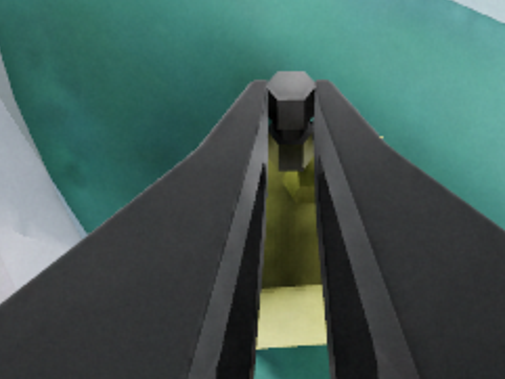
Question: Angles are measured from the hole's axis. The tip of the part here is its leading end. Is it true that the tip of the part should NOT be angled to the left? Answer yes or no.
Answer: yes

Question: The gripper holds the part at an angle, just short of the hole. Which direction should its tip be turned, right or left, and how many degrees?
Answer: Right, 4 degrees

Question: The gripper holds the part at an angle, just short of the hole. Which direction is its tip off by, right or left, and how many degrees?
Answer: Left, 4 degrees

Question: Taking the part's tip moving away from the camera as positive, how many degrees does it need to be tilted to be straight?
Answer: 8°

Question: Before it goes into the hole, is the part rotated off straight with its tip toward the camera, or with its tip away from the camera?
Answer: It's rotated with its tip toward the camera.

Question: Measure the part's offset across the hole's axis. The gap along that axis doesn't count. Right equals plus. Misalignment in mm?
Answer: -4 mm

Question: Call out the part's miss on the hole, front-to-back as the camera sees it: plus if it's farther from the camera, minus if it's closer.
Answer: +3 mm

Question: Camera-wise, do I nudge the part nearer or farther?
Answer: nearer

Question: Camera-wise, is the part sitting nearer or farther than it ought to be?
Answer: farther
